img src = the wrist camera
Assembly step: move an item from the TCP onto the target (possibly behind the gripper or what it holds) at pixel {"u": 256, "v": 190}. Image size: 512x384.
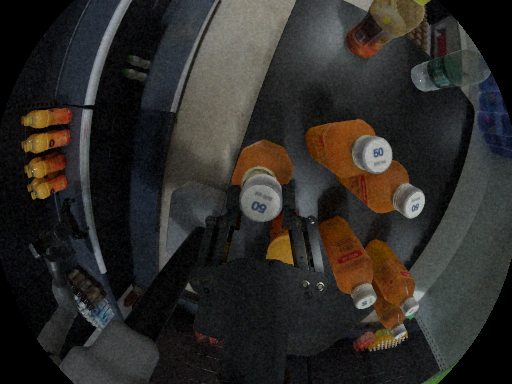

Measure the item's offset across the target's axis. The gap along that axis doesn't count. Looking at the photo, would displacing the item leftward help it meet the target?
Yes
